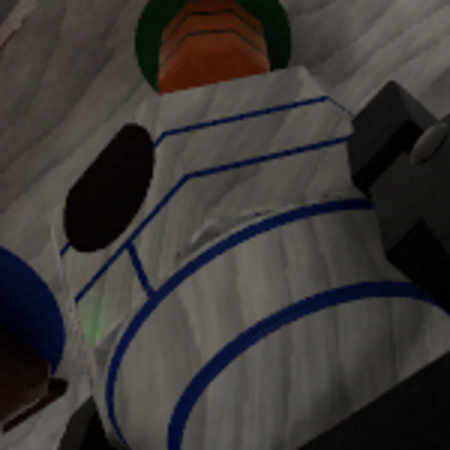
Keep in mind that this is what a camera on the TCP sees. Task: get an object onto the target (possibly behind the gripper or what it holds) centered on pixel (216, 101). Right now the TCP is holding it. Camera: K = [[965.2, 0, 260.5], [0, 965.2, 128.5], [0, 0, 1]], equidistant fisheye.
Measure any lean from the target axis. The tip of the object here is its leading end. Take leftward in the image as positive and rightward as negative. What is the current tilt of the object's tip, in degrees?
17°
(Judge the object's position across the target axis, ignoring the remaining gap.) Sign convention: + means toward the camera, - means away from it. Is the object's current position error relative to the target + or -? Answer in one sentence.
The error is -.
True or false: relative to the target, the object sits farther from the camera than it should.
True
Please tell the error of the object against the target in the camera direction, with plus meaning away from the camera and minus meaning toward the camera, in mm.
+2.5 mm
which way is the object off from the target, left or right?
right
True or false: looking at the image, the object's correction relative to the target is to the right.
False
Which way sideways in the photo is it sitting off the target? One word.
right
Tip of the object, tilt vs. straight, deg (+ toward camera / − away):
10°
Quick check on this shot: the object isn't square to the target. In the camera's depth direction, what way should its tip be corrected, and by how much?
Away from the camera, 10°
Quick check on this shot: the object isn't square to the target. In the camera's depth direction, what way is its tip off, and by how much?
Toward the camera, 10°
